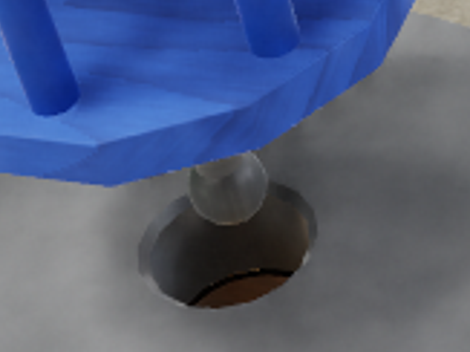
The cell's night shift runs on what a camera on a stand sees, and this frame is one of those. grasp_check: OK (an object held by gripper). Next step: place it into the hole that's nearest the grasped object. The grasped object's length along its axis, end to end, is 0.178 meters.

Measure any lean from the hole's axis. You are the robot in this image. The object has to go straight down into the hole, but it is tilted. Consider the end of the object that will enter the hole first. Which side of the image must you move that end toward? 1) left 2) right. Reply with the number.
1
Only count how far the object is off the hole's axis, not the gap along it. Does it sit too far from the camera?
Yes.
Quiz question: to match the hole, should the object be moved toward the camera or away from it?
Toward it
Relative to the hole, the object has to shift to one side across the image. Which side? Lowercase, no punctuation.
left
